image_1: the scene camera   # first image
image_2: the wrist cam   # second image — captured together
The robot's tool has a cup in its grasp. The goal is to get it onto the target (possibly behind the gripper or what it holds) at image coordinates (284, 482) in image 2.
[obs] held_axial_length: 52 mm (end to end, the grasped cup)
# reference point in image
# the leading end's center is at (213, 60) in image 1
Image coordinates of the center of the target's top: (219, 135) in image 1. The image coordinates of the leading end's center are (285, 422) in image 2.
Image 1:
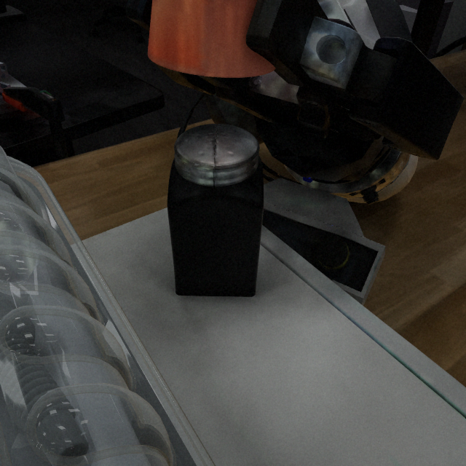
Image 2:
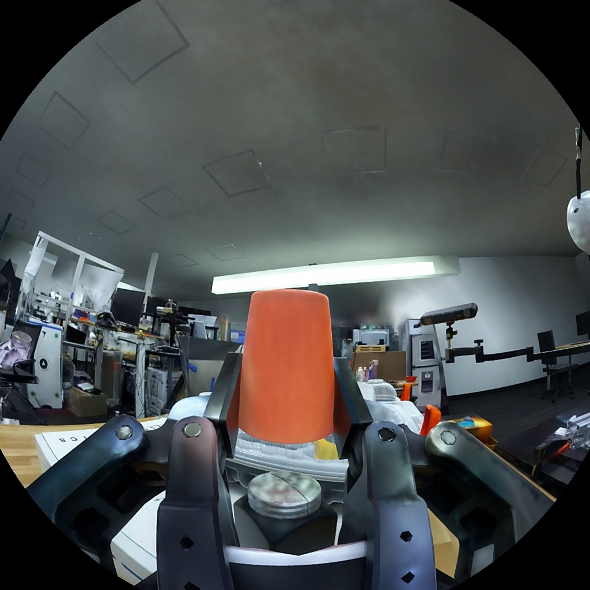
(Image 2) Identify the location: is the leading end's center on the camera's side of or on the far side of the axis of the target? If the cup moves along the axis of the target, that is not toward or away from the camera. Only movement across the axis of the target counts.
far side
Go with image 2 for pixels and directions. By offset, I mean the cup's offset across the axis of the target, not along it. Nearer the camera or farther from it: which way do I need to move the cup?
Nearer the camera.
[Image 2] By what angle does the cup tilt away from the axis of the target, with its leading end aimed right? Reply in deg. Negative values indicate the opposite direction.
0
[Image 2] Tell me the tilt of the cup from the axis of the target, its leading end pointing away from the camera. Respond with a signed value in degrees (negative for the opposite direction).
7
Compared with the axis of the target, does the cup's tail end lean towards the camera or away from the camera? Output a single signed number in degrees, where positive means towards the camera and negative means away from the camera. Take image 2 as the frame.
7
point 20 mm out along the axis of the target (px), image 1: (220, 80)
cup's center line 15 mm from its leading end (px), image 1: (217, 7)
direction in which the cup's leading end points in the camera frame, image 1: [-0.11, 0.82, 0.57]
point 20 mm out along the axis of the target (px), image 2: (285, 442)
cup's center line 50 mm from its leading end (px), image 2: (289, 300)
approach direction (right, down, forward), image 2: [-0.03, 0.97, -0.26]
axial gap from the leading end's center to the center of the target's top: 27.6 mm
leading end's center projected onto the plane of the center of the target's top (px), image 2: (284, 478)
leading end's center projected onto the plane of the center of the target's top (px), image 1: (212, 139)
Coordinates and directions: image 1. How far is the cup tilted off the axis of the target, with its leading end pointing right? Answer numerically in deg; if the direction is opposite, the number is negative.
-4
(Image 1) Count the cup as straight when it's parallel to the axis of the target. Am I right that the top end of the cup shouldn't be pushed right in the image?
Yes
